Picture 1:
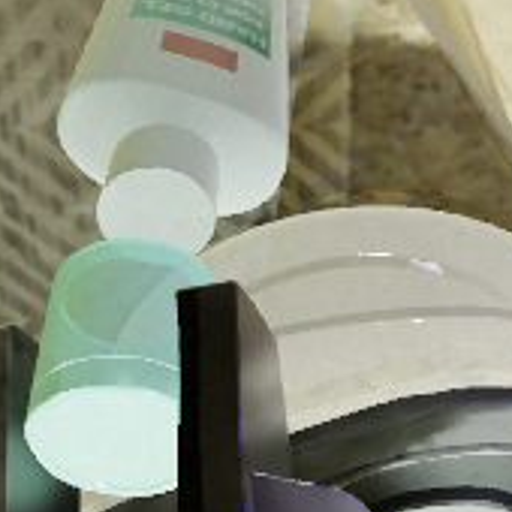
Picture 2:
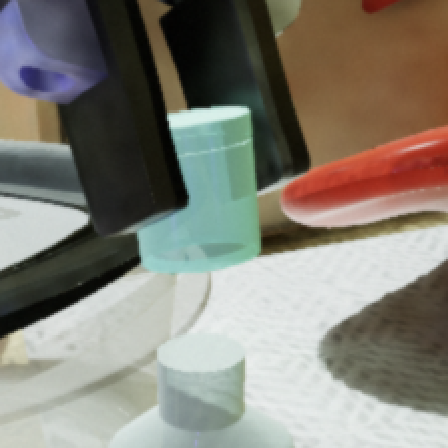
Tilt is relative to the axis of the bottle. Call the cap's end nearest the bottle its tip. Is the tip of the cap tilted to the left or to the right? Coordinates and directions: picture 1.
The tip is tilted to the left.
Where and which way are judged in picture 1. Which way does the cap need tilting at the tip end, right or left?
Right
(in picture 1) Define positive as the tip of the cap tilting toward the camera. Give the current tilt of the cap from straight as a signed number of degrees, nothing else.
6.6
